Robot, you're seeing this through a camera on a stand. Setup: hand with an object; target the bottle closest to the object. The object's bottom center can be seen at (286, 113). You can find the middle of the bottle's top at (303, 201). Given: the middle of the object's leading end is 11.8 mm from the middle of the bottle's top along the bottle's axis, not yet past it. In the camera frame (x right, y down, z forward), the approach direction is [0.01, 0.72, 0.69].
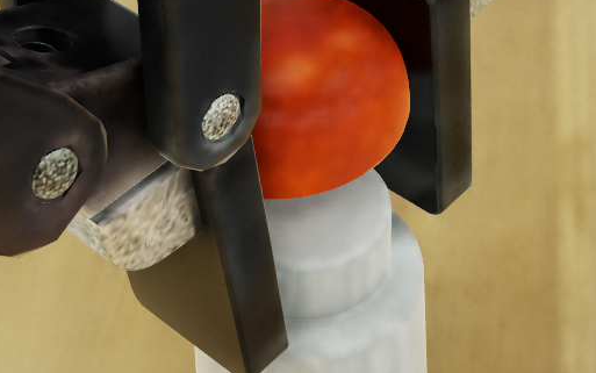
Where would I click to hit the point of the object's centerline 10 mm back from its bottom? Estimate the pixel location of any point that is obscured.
(277, 48)
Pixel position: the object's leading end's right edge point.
(409, 101)
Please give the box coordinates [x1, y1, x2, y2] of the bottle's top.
[215, 141, 391, 268]
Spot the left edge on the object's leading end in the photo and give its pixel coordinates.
(163, 125)
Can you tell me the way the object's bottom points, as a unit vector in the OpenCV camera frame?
[0.07, 0.72, 0.69]
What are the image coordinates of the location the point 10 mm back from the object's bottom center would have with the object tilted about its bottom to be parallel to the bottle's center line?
(283, 48)
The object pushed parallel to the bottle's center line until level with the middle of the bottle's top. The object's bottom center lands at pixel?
(290, 181)
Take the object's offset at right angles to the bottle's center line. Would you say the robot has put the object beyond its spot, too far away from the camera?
Yes
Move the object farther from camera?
No
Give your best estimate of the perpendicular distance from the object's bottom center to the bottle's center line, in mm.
3.9
